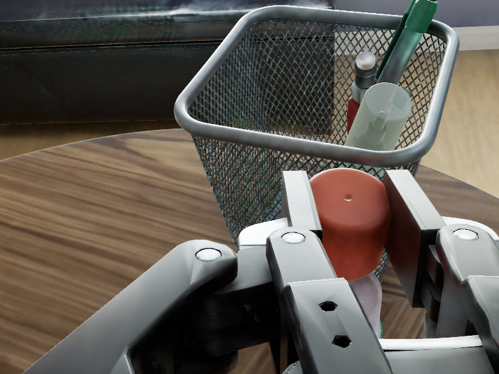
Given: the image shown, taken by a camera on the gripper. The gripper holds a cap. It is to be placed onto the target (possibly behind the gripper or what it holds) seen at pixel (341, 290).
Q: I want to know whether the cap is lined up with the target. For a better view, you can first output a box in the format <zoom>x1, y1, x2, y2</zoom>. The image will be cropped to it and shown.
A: <zoom>210, 134, 450, 374</zoom>
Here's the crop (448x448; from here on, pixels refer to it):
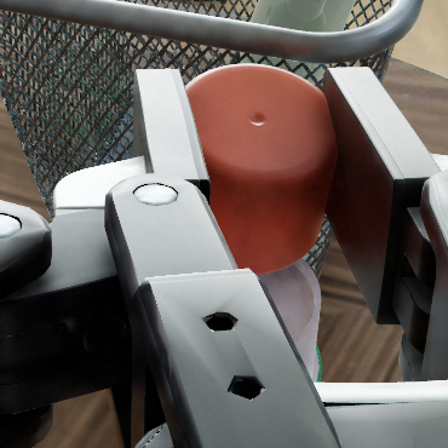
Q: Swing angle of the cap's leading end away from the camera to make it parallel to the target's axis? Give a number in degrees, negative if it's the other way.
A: -1
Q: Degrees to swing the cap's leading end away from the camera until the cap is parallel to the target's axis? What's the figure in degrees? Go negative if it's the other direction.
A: -1
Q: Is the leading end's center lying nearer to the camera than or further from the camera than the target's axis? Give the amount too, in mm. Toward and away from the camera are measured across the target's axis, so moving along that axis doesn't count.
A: 12.7 mm further
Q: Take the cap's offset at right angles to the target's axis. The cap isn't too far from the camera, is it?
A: Yes, it is.
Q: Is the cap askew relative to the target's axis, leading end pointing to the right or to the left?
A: Left
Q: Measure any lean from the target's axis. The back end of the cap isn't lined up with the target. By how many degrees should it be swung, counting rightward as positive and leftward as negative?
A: -6°
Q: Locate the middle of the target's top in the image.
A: x=245, y=292
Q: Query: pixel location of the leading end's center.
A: x=240, y=209
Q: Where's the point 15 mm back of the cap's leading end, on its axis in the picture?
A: x=251, y=147
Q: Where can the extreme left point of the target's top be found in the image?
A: x=171, y=288
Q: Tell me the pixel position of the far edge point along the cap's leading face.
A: x=242, y=150
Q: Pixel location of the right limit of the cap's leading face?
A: x=321, y=218
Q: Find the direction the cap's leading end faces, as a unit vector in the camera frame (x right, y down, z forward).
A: [-0.01, 0.70, 0.71]
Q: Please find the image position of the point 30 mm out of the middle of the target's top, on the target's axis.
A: x=251, y=163
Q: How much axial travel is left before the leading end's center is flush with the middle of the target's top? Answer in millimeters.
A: 5.2 mm
